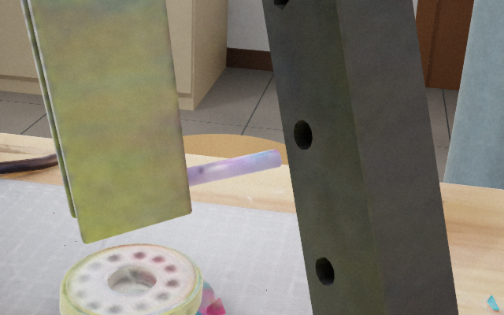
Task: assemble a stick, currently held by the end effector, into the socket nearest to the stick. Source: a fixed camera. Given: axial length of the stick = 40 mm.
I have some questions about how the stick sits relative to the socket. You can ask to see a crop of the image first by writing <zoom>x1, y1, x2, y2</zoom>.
<zoom>160, 70, 370, 280</zoom>
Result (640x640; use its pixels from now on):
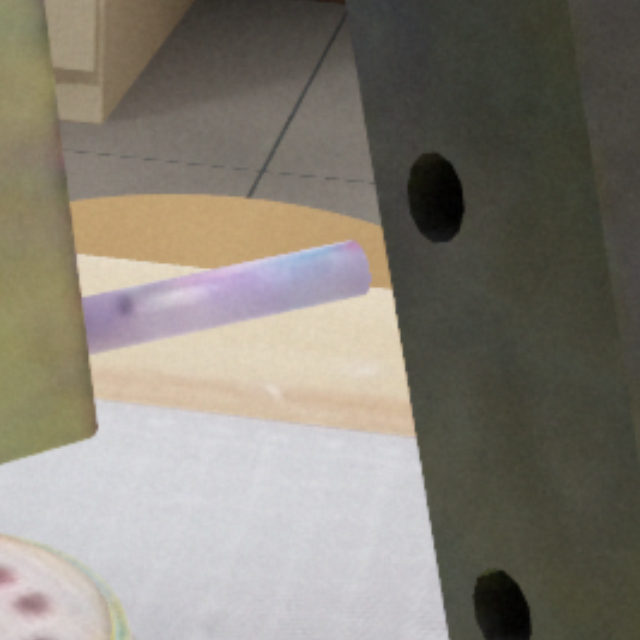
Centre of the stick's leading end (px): [358, 267]
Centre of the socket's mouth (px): [435, 198]
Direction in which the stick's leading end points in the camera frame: [0.92, -0.20, 0.34]
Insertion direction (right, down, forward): [0.85, -0.18, 0.50]
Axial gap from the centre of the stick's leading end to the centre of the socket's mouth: 10.3 mm
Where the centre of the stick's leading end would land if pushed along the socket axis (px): [446, 248]
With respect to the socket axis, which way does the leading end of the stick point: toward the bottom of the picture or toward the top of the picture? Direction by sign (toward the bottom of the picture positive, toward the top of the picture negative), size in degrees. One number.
0
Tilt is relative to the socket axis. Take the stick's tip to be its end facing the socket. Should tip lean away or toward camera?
away
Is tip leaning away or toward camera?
toward
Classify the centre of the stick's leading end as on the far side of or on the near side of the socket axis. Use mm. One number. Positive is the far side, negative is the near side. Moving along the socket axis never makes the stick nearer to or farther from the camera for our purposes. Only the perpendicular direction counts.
-0.1
